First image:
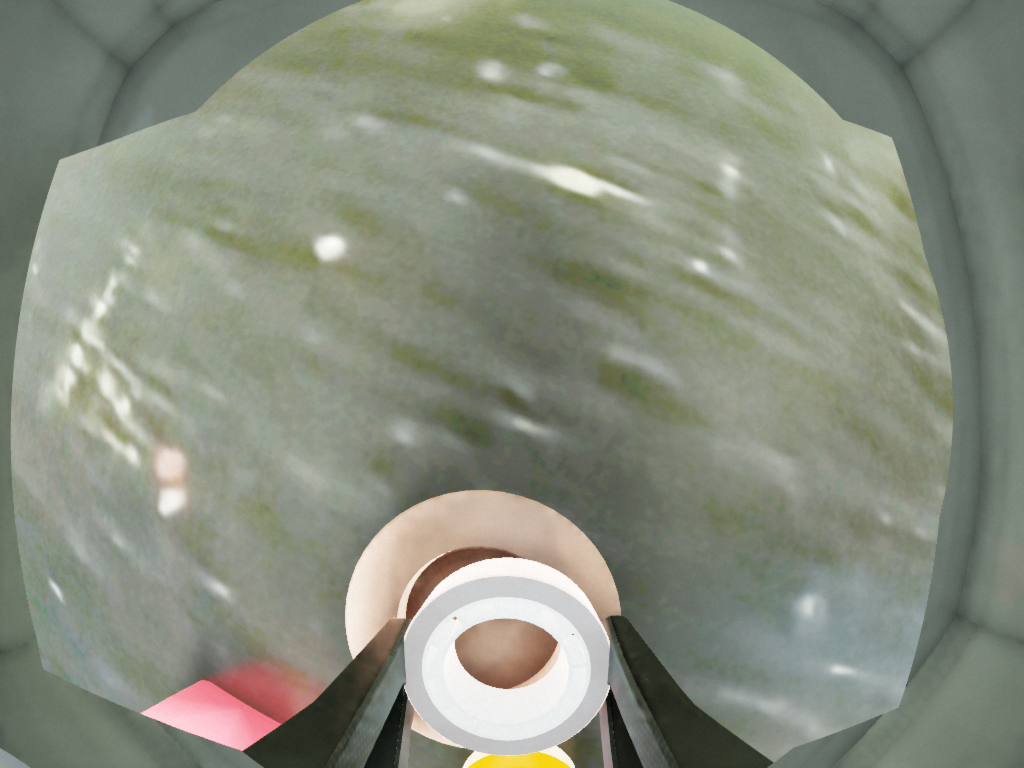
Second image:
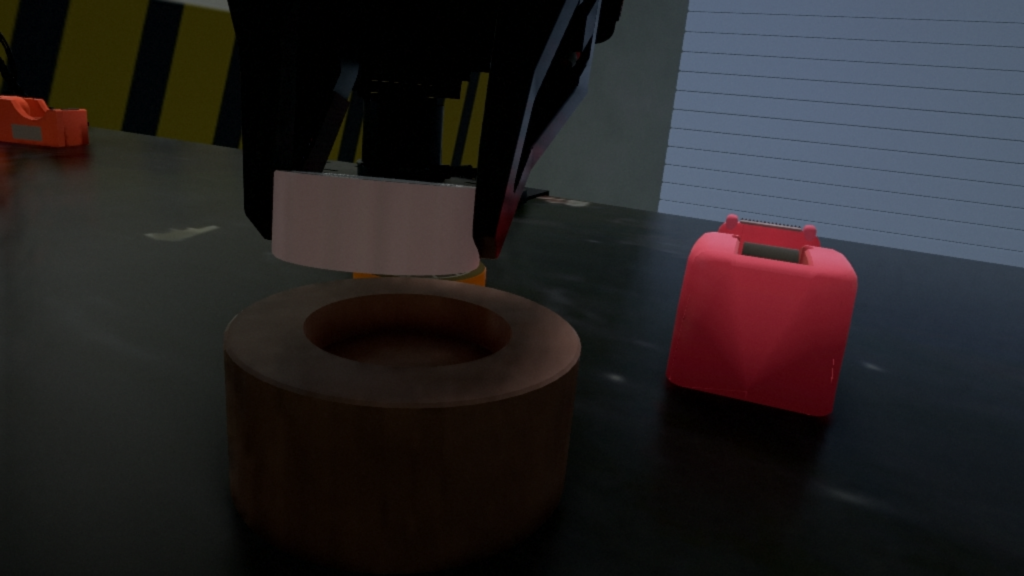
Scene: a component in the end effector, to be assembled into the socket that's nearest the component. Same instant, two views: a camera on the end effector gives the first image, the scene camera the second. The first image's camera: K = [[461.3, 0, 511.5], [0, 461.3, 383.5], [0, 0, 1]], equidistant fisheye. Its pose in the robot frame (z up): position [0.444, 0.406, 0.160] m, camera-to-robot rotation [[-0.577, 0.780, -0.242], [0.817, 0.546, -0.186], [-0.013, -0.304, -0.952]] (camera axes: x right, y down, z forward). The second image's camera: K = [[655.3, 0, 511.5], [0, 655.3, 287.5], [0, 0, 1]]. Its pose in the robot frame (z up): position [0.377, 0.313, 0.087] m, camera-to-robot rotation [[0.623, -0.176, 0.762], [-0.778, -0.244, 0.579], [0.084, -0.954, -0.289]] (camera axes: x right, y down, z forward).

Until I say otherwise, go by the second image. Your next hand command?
Tilt the component's rear end 7° towards the camera, pivoting on its leading end. Shift the component 7.4 mm right and 2.4 mm towards the camera. Then push it straight in.
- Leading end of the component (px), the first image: (507, 644)
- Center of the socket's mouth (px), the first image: (480, 628)
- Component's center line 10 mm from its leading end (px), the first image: (506, 660)
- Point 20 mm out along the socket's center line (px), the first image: (473, 646)
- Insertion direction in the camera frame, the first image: [0.01, 0.30, 0.95]
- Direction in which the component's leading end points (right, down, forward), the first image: [0.01, 0.18, 0.98]
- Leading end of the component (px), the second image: (378, 258)
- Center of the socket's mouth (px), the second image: (410, 325)
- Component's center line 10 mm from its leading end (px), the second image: (381, 212)
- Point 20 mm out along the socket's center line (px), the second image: (413, 237)
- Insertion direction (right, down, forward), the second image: [-0.08, 0.95, 0.29]
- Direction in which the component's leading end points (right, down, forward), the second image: [-0.09, 0.98, 0.16]
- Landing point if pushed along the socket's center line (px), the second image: (376, 320)
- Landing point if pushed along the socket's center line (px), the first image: (508, 631)
